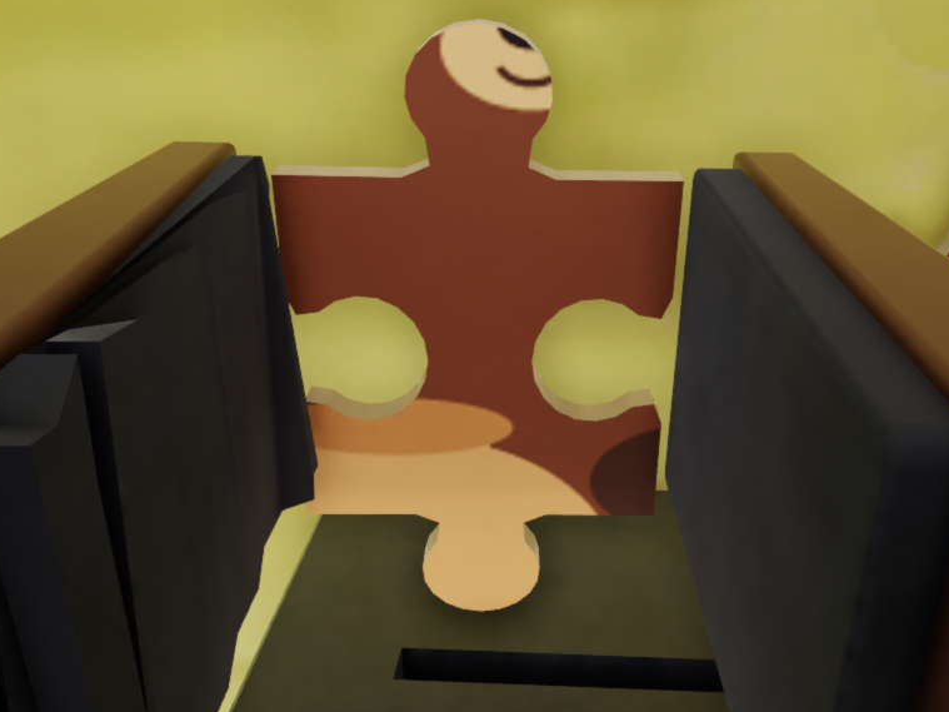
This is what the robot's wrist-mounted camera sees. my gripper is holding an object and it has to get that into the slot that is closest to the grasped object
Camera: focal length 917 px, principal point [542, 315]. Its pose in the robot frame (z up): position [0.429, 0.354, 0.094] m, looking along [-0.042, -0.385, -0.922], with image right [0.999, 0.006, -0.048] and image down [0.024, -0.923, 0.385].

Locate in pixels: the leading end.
[481, 601]

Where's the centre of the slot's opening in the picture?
[564, 669]

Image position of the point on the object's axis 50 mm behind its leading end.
[478, 21]

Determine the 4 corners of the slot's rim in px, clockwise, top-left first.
[401, 647], [730, 660], [736, 693], [393, 679]

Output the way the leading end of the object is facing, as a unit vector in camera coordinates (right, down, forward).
[-0.02, 0.91, 0.42]

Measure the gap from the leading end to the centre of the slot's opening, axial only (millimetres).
6.2 mm

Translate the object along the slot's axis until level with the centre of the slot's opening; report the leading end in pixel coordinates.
[483, 655]

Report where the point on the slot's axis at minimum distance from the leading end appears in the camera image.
[565, 614]

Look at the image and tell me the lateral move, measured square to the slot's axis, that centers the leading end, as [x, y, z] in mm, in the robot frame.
[7.5, 0.0, 1.4]

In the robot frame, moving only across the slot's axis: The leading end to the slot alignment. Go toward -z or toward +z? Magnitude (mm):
+z, 1.4 mm

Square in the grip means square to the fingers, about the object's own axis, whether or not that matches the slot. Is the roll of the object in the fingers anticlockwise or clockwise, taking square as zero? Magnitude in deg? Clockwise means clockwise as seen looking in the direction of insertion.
clockwise, 1°

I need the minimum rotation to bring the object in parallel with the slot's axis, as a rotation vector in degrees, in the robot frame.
[-2, 0, 1]

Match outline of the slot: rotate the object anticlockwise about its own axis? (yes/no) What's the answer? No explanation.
no

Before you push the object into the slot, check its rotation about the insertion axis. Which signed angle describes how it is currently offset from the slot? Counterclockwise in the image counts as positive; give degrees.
+4°

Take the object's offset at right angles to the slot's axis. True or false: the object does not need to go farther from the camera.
True

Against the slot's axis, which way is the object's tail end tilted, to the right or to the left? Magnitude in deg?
right, 1°

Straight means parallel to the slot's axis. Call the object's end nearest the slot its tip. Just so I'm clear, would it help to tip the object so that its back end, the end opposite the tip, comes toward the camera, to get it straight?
No

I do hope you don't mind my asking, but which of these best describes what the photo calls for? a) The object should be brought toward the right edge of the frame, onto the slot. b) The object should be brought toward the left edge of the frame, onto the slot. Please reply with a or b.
a

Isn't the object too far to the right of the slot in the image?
No
